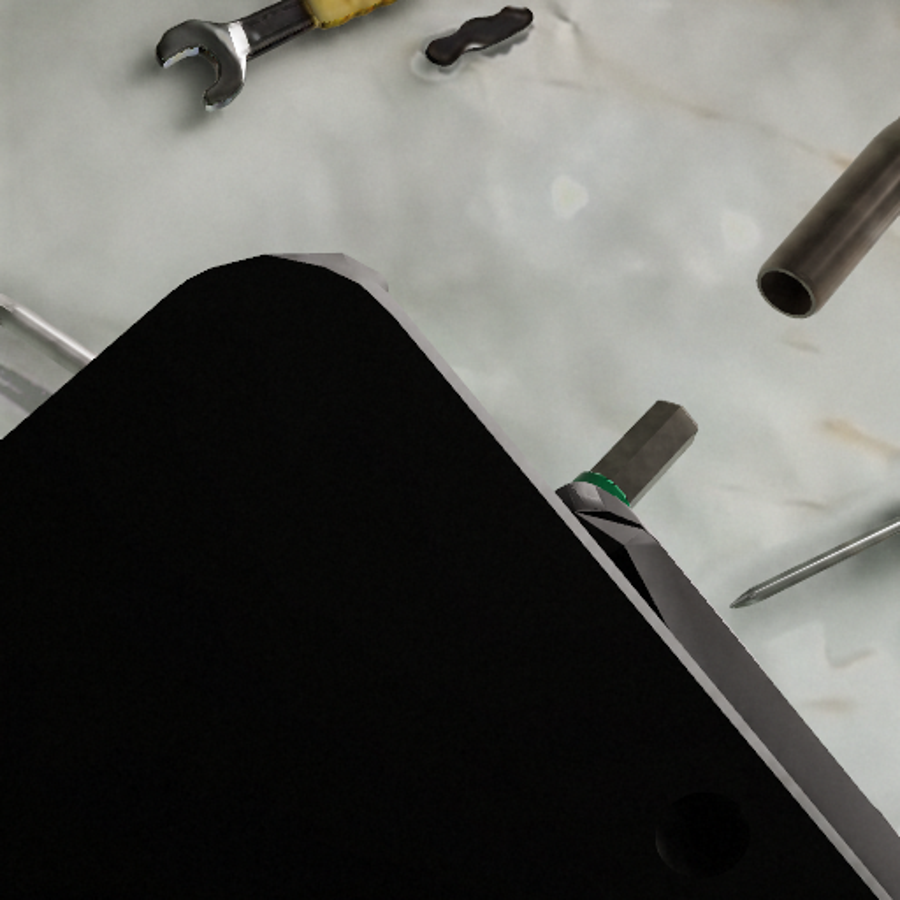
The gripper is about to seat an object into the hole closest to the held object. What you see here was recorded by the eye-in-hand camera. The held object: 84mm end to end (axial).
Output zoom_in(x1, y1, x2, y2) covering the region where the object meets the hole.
zoom_in(490, 200, 900, 610)
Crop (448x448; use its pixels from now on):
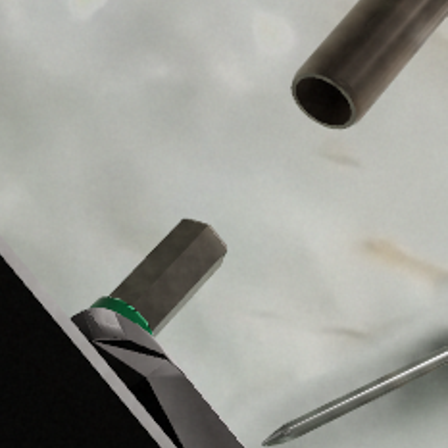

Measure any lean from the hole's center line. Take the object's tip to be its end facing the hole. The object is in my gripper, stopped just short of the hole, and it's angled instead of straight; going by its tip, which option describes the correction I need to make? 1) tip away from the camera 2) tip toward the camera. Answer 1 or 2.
2

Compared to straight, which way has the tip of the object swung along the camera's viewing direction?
Away from the camera
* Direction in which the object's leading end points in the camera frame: [0.67, -0.64, 0.36]
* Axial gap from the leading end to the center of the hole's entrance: 31 mm
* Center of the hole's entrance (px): (323, 101)
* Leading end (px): (205, 238)
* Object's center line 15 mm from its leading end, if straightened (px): (143, 311)

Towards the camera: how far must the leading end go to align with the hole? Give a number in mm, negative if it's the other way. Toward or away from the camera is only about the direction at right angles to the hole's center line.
-1
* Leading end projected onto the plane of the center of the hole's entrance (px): (324, 100)
